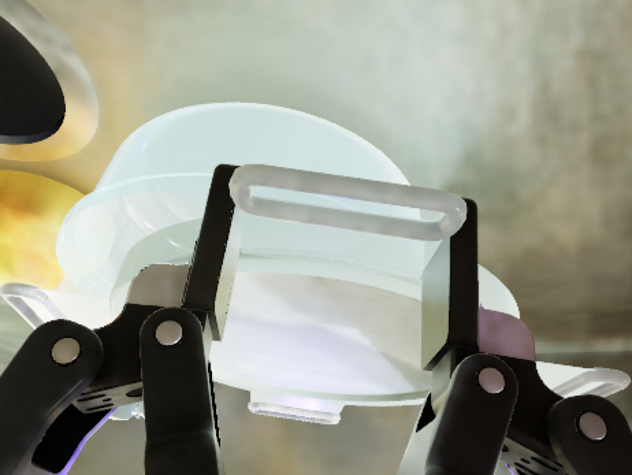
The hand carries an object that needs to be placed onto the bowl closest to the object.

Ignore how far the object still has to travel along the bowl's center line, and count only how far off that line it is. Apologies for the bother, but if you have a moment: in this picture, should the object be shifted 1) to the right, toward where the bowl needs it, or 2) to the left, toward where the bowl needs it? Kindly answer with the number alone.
2
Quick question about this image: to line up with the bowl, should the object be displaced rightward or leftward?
It should be displaced leftward.
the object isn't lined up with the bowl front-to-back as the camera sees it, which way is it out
back, away from the camera
